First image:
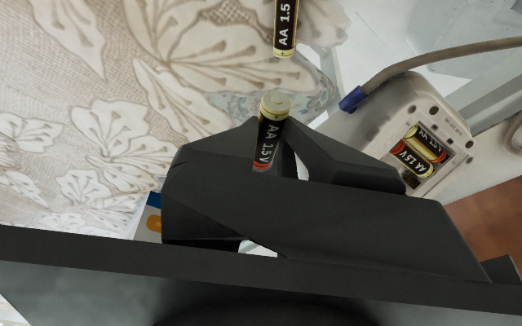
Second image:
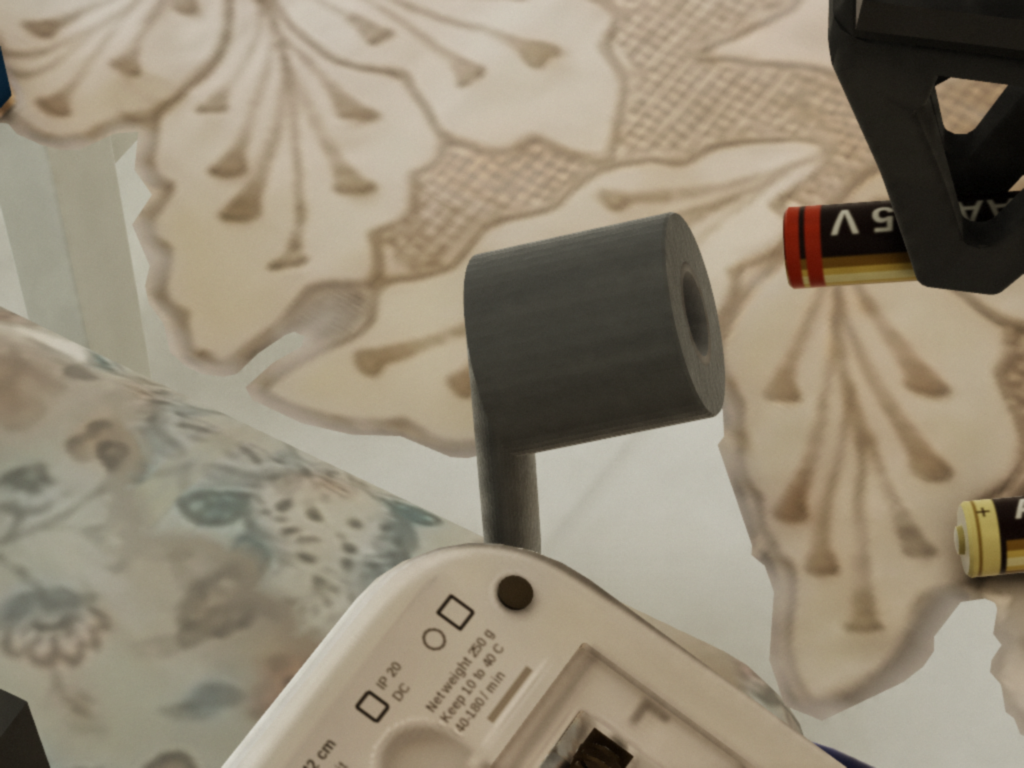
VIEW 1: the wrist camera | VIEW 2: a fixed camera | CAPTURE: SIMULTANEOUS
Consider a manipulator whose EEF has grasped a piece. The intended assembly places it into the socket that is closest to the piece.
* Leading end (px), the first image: (260, 160)
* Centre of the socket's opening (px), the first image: (260, 159)
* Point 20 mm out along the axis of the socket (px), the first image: (263, 145)
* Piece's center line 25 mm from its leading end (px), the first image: (267, 133)
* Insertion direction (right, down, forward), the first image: [-0.10, 0.42, 0.90]
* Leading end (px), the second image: (786, 248)
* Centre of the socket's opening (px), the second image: (695, 313)
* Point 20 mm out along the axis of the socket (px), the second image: (805, 290)
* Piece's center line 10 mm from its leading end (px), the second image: (844, 244)
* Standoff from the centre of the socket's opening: 19.4 mm
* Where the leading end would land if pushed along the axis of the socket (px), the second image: (678, 271)
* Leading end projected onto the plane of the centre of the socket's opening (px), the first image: (257, 172)

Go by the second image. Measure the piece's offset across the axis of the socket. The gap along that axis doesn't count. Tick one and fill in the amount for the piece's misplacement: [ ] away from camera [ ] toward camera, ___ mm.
Toward camera, 6.5 mm

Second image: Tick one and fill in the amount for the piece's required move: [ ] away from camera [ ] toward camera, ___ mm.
Away from camera, 6.5 mm

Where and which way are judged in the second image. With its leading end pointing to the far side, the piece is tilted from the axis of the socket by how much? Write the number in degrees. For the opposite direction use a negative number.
-5

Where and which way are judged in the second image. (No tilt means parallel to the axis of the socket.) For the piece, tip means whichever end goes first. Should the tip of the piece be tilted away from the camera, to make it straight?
Yes

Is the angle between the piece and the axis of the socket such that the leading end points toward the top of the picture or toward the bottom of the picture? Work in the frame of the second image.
Up
